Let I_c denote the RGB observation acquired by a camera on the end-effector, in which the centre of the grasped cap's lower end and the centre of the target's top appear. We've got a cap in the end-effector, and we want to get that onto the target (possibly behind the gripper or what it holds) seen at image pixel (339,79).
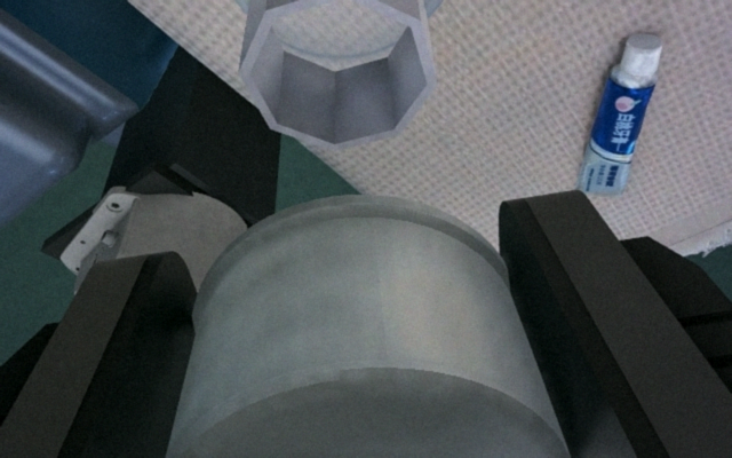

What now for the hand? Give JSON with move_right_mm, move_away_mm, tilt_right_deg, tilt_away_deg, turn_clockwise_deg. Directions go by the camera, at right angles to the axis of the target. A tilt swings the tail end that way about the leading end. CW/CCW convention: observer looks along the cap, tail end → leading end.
{"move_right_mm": -1.7, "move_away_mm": -5.3, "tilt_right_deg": -1, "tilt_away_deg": 18, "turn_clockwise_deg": 0}
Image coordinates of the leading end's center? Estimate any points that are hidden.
(358, 333)
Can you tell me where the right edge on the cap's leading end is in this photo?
(518, 328)
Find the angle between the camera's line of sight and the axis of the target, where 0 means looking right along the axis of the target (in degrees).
37°
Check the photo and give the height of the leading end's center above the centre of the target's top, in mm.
36 mm
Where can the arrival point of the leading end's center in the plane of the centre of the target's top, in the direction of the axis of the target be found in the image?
(352, 109)
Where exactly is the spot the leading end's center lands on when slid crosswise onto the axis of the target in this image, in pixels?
(341, 307)
